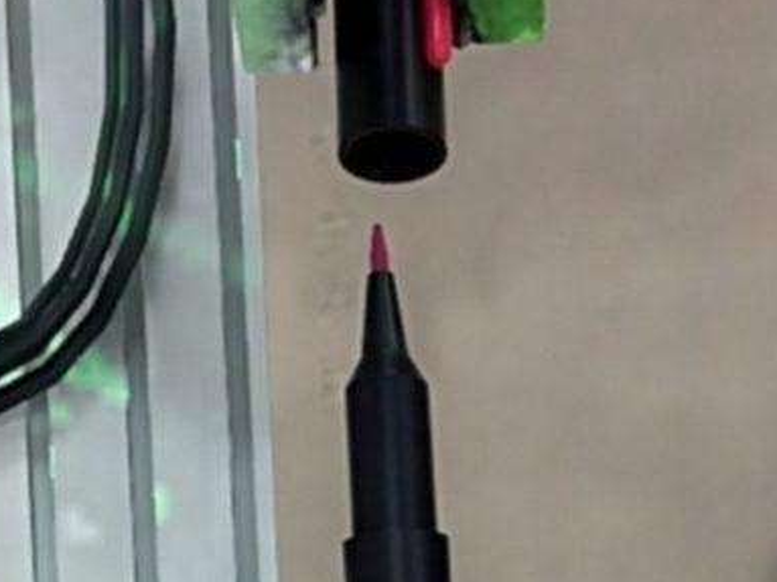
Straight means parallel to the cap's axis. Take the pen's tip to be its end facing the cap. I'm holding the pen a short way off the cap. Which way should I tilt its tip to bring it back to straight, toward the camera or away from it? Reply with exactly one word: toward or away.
away

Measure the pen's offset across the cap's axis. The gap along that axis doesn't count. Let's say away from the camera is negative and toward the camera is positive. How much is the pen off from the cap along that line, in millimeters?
-1.9 mm

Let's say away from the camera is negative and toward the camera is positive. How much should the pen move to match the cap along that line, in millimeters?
+1.9 mm

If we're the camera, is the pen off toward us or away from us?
away from us

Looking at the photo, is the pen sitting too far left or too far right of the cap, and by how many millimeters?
Too far left, 1.8 mm
